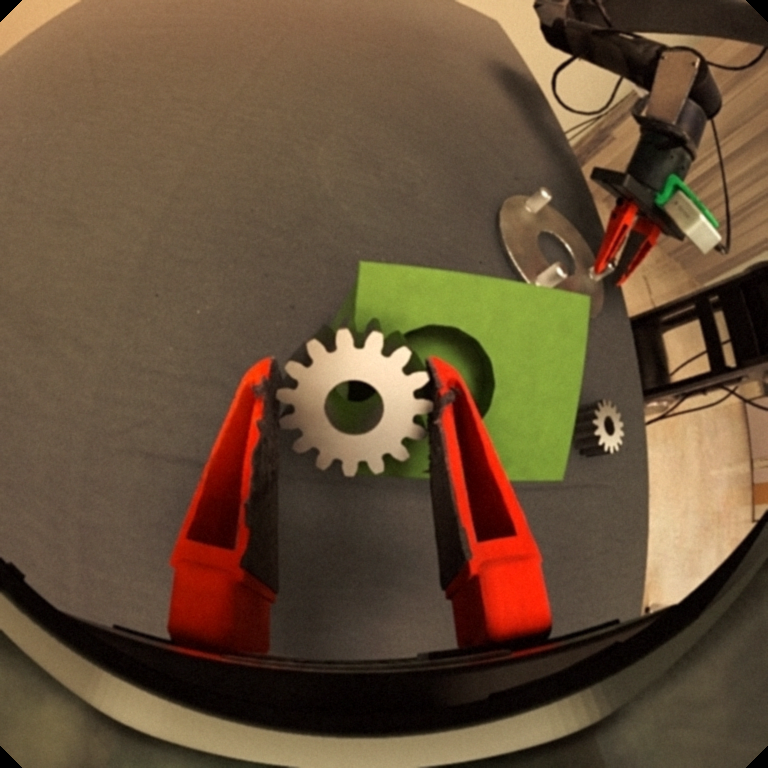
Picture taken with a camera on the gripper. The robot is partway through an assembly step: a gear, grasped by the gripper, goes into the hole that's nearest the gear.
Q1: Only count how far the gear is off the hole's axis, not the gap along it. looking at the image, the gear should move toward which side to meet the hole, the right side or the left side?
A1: the right side
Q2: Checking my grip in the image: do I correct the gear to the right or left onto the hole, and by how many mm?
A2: Right, 28 mm
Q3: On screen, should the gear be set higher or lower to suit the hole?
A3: lower
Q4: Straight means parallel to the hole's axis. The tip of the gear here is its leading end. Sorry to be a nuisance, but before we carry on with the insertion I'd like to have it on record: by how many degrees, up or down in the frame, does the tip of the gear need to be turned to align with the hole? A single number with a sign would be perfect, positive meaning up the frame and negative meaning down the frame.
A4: -9°
